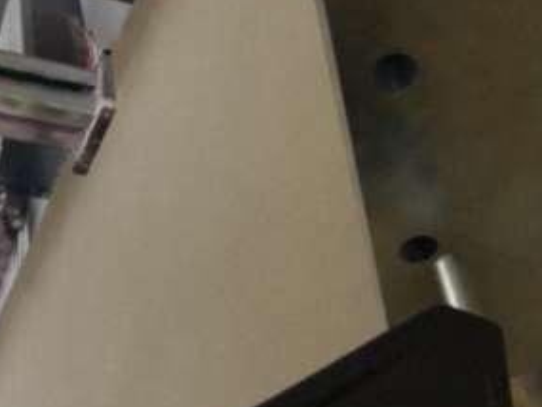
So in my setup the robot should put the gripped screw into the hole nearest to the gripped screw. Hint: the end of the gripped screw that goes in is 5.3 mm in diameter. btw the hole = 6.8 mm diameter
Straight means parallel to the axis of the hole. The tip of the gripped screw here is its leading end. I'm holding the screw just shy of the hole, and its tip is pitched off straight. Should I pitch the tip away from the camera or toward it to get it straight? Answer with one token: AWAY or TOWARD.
AWAY
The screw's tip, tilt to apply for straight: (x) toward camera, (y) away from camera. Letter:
y
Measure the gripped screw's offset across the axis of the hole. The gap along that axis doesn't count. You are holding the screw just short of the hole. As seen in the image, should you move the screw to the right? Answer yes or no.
No
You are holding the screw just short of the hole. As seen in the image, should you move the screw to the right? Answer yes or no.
No
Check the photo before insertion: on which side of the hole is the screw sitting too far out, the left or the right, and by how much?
The right, 4.0 mm
